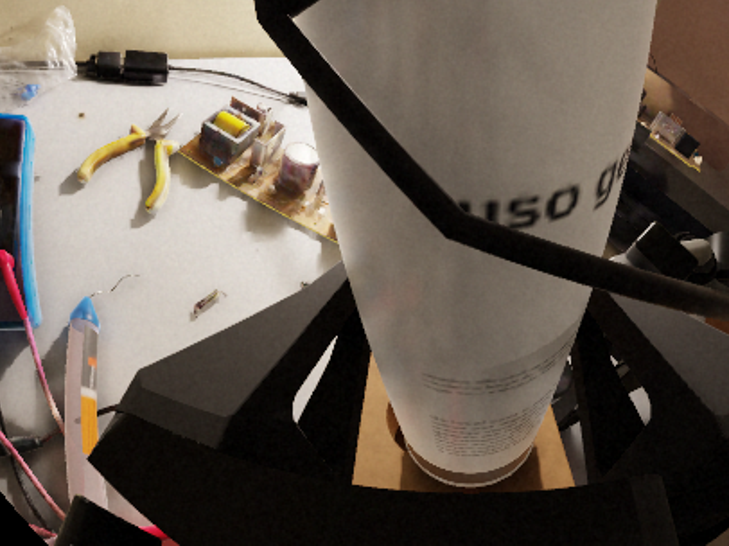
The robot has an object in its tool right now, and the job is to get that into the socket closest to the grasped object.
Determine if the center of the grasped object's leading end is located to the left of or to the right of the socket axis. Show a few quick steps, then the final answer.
Leading end at [469, 429], socket at [449, 413]
Gap along the axis ≈ 4.1 mm
Pushed straight in, it lands at [469, 433]
Its miss has a component of 19.9 px right
Scale that way ≈ 2.36 px/mm
Offset = 19.9 / 2.36 = 8.4 mm
Answer: Right

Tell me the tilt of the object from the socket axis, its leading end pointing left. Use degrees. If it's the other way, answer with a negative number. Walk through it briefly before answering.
Leading end at [469, 429]
50 mm back along its center line: [470, 380]
If it were straight, that would be at [473, 361]
The difference has a component of 3.0 px left
At about 3.09 px/mm, that's 3.0 / 3.09 = 1.0 mm
Its back end leans asin(1.0 / 50) = 1° that way, so its leading end points right
Answer: -1

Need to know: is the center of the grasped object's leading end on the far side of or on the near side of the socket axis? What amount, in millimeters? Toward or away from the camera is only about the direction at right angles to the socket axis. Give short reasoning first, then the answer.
Leading end at [469, 429], socket at [449, 413]
Gap along the axis ≈ 4.1 mm
Pushed straight in, it lands at [469, 433]
Its miss has a component of 19.7 px to the near side
Scale that way ≈ 1.88 px/mm
Offset = 19.7 / 1.88 = 10.5 mm
Answer: Near side, 10.5 mm

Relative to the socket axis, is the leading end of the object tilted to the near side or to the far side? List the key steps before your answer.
If it were straight, the object would be seen about 28° from end-on
It's seen about 19° from end-on
Its back end leans 28 - 19 = 9° to the near side, so its leading end points to the far side
Answer: Far side
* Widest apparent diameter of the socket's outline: 127 px
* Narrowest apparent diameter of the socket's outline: 100 px
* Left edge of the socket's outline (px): [386, 409]
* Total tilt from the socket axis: 9°
